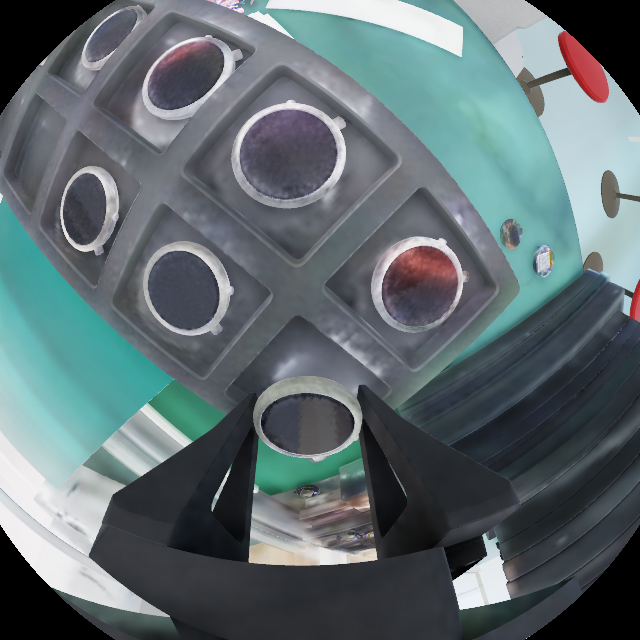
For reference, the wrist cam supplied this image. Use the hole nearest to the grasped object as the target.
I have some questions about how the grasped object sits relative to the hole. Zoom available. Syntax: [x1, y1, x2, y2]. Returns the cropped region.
[130, 200, 440, 510]
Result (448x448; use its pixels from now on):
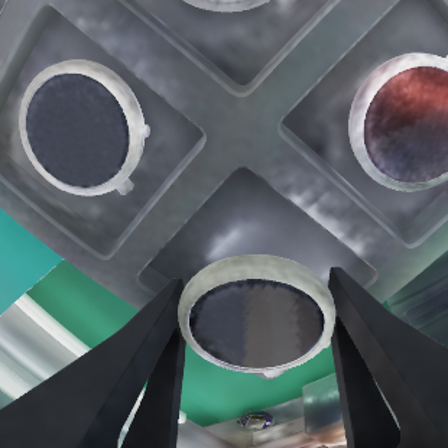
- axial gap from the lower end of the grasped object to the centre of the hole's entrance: 19.4 mm
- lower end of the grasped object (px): (256, 310)
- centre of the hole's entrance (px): (256, 282)
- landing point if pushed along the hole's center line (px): (257, 270)
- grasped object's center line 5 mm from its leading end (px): (256, 322)
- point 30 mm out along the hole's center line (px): (255, 348)
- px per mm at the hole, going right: 2.9
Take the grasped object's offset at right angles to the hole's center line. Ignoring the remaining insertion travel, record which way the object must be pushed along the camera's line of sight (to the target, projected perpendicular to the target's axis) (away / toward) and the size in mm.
Away, 5.1 mm
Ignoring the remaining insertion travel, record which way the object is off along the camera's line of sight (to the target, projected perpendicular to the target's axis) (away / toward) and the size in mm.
Toward, 5.1 mm
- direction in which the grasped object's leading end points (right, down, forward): [-0.03, -0.41, 0.91]
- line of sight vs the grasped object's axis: 45°
